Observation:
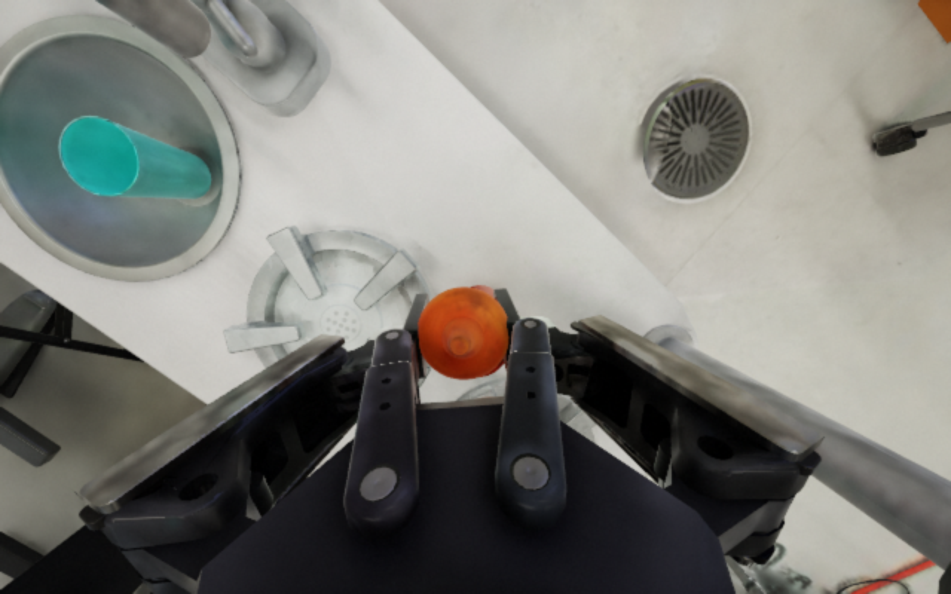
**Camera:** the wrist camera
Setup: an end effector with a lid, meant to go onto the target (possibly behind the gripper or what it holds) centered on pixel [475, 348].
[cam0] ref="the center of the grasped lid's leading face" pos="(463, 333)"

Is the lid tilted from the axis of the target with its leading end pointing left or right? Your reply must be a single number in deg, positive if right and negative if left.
-1

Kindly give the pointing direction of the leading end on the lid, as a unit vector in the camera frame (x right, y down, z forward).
[-0.04, -0.02, 1.00]

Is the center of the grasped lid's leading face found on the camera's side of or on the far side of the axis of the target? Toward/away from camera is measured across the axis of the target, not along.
Camera's side

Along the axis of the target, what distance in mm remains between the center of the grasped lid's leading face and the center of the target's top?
26.9 mm

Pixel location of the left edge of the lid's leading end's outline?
(417, 335)

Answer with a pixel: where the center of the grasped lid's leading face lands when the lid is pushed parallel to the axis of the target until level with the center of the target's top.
(464, 315)

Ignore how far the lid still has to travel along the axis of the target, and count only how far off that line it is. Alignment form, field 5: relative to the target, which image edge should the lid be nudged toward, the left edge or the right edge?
Right edge

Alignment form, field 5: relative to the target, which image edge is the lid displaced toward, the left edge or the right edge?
Left edge

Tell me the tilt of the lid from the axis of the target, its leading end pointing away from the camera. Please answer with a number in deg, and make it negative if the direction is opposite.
+10

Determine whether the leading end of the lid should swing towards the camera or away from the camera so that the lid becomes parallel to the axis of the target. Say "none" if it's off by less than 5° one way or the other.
Towards
